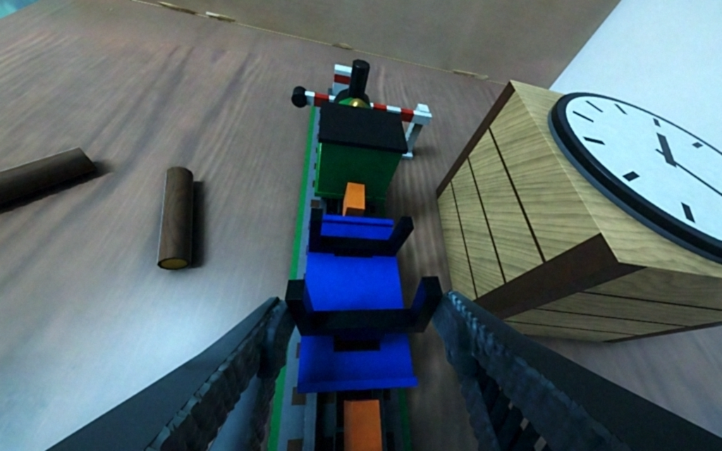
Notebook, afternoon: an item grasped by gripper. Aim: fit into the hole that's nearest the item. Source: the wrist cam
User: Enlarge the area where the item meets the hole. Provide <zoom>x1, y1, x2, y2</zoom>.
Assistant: <zoom>300, 260, 430, 390</zoom>
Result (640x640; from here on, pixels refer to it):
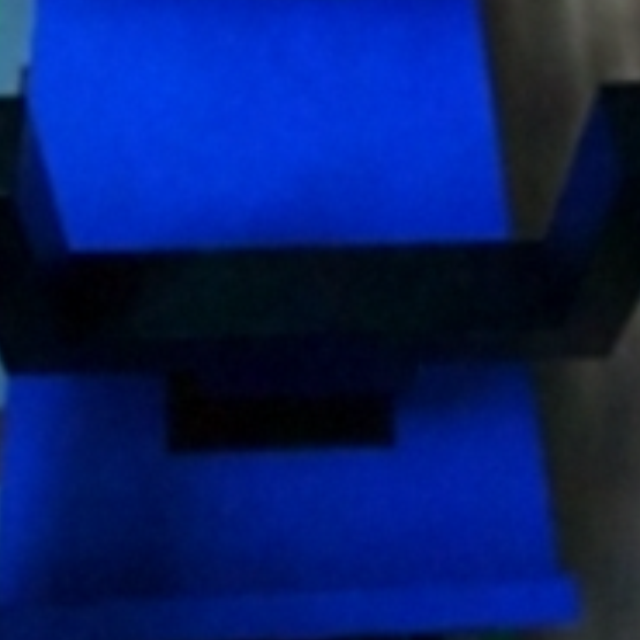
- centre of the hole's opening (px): [280, 387]
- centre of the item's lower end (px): [307, 360]
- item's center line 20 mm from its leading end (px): [311, 272]
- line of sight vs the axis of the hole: 14°
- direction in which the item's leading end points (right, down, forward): [-0.01, 0.69, 0.73]
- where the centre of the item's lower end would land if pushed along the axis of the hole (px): [283, 382]
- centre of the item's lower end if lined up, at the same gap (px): [303, 365]
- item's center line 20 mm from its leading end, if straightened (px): [356, 313]
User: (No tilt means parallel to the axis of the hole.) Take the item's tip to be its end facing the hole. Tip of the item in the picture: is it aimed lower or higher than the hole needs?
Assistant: lower
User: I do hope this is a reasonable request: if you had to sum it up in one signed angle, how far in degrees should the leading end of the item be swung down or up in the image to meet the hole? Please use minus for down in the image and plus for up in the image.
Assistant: +9°
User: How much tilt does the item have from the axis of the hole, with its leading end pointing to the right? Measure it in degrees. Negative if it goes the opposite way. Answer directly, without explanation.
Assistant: 11
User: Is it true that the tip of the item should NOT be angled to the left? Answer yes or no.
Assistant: no
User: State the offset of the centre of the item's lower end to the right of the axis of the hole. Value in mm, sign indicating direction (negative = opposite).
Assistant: 0.3
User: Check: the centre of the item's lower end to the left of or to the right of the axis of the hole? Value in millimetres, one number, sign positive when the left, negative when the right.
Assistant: -0.3
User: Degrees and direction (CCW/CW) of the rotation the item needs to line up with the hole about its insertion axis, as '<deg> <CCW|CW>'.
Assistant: 2 CCW
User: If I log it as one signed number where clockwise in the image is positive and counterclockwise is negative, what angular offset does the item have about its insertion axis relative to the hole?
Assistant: 2°
